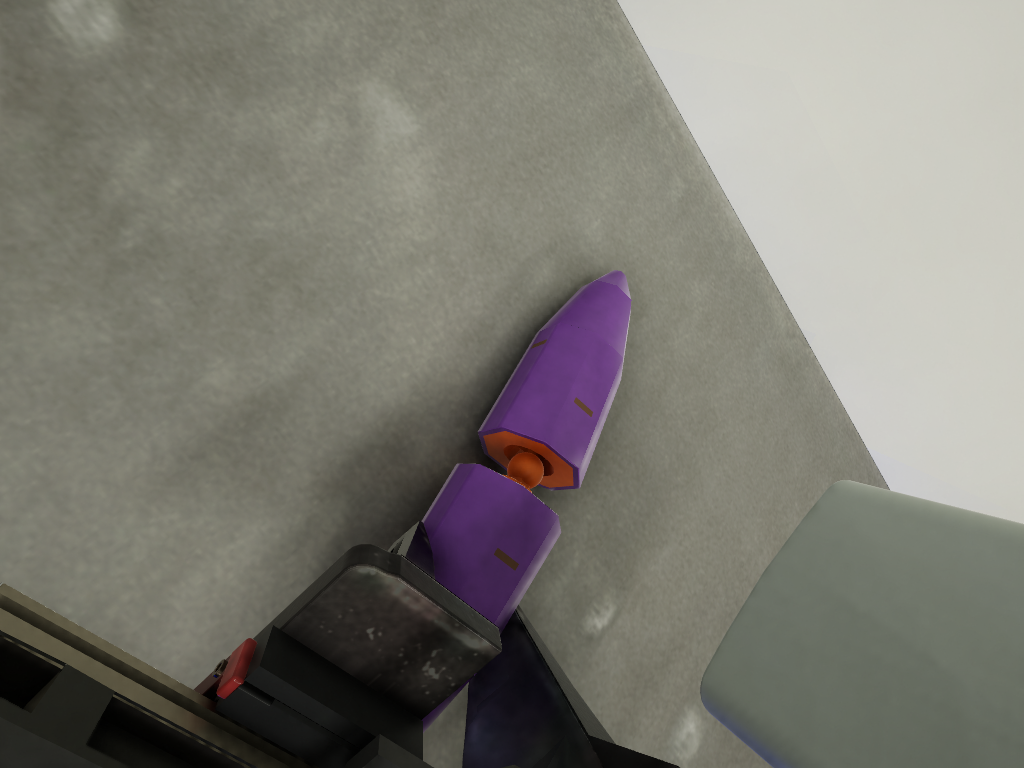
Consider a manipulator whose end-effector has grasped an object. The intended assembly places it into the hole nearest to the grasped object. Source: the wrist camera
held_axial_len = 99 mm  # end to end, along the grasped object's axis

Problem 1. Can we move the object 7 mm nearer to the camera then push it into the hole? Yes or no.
No. That move goes the wrong way. Swing the object's back end 4.8 degrees to the right and 3.6 degrees nearer to the camera, pivoting on its leading end. Move the object 7 mm further from the camera. Then slide it straight in.
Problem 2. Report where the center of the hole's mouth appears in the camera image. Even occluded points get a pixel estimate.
x=528, y=460
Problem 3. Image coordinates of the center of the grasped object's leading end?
x=534, y=455
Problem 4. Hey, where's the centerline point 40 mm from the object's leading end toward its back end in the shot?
x=463, y=573
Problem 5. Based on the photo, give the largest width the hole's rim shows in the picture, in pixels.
53 px
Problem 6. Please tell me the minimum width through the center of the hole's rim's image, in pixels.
20 px
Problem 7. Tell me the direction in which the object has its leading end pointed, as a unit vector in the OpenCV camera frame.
[0.51, -0.77, 0.40]
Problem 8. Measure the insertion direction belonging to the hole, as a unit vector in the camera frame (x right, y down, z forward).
[0.42, -0.78, 0.46]
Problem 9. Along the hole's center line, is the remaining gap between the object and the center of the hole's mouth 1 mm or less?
Yes
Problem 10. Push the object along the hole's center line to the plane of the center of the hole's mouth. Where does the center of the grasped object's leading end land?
x=535, y=454
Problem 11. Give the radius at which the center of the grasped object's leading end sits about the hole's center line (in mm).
7 mm
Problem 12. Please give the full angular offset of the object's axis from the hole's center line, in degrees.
6.0 degrees
